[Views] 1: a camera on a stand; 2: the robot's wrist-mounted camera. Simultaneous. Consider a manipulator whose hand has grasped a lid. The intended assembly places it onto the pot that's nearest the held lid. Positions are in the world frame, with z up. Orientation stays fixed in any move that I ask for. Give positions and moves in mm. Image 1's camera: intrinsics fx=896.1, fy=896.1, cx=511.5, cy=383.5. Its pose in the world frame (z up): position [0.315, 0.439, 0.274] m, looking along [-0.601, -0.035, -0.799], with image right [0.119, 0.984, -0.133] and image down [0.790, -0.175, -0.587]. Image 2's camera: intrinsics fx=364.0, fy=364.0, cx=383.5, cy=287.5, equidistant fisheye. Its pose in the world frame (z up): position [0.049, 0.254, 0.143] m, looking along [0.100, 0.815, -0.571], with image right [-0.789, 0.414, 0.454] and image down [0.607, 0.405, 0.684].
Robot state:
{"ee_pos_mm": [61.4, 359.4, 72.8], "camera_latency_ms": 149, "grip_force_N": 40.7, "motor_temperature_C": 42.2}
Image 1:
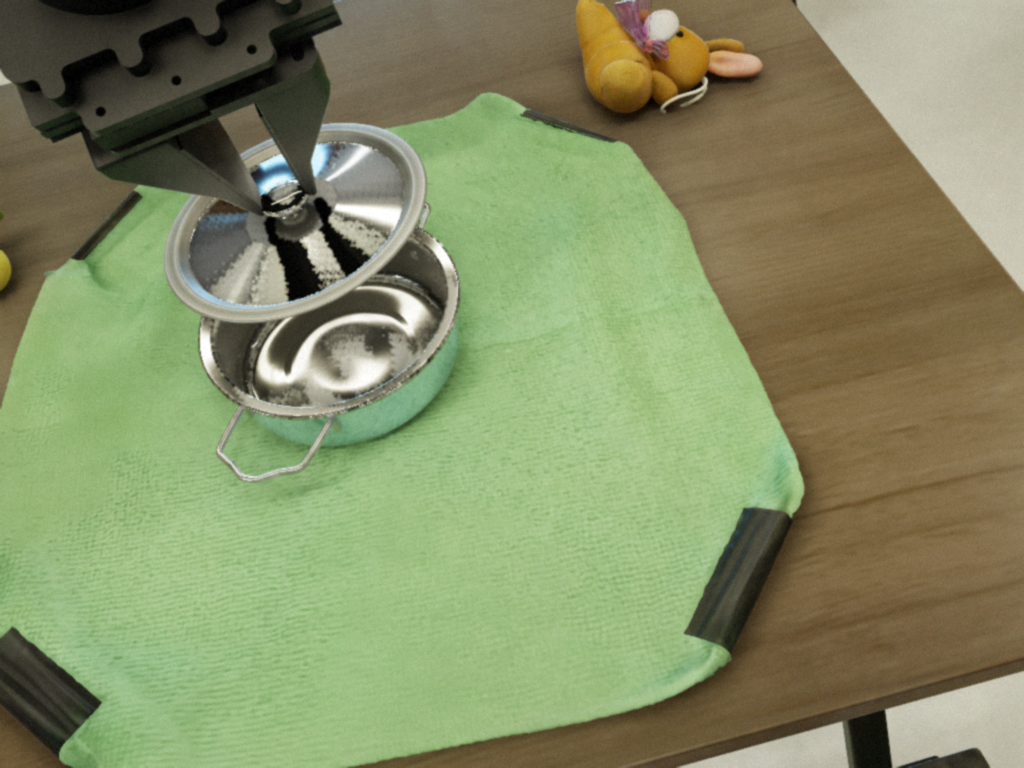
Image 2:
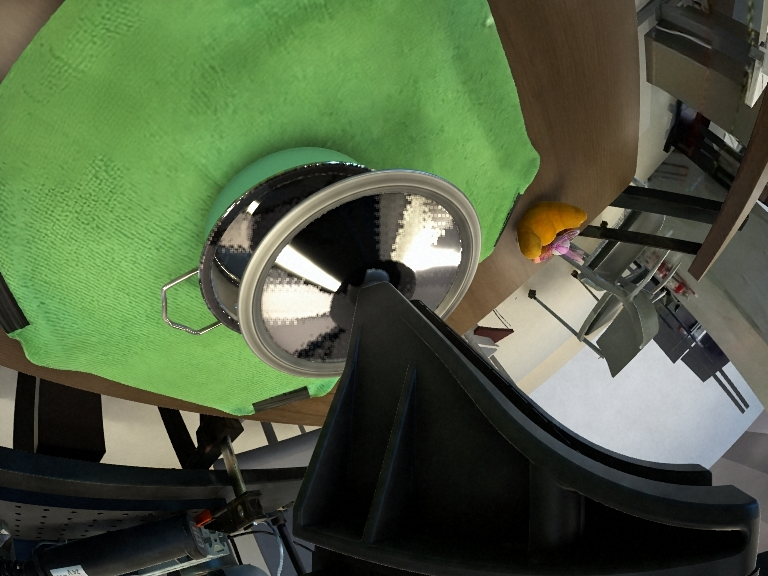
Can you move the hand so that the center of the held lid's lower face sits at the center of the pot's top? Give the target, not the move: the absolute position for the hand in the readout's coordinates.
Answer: [77.3, 361.9, 42.7]
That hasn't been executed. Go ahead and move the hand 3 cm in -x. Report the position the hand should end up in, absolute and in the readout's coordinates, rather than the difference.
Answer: [31.4, 359.4, 72.8]
